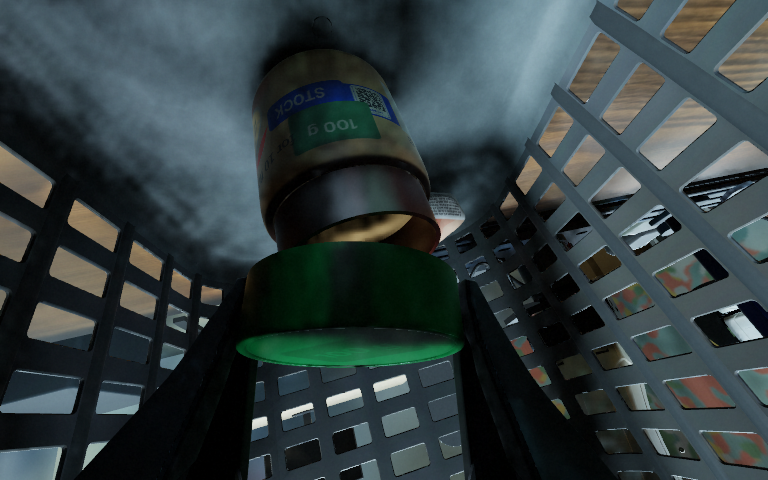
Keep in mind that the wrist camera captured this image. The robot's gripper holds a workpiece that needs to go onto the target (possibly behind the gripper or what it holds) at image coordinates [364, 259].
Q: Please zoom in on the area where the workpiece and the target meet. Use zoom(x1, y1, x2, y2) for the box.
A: zoom(170, 60, 520, 410)
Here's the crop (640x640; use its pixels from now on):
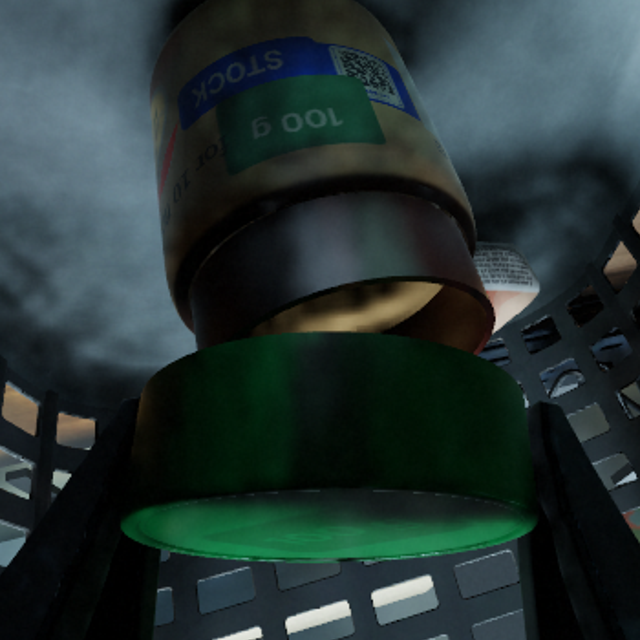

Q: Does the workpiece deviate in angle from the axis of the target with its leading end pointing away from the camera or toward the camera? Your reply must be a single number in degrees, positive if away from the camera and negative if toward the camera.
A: 1

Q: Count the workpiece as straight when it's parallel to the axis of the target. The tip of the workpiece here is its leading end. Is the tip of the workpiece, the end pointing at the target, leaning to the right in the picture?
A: Yes

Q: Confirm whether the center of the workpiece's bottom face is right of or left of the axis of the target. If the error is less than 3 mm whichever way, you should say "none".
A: Left

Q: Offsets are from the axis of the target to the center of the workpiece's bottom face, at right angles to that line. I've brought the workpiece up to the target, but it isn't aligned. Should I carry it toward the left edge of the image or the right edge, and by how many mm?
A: The right edge, 5.9 mm

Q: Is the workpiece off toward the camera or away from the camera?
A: toward the camera

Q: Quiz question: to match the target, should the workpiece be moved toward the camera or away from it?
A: Away from it
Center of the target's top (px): [355, 365]
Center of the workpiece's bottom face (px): [337, 418]
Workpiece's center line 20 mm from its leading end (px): [336, 533]
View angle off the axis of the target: 65°
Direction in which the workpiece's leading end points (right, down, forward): [-0.03, -0.87, 0.48]
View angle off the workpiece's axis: 70°
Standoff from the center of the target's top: 11.8 mm
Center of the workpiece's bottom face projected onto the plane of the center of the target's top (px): [324, 362]
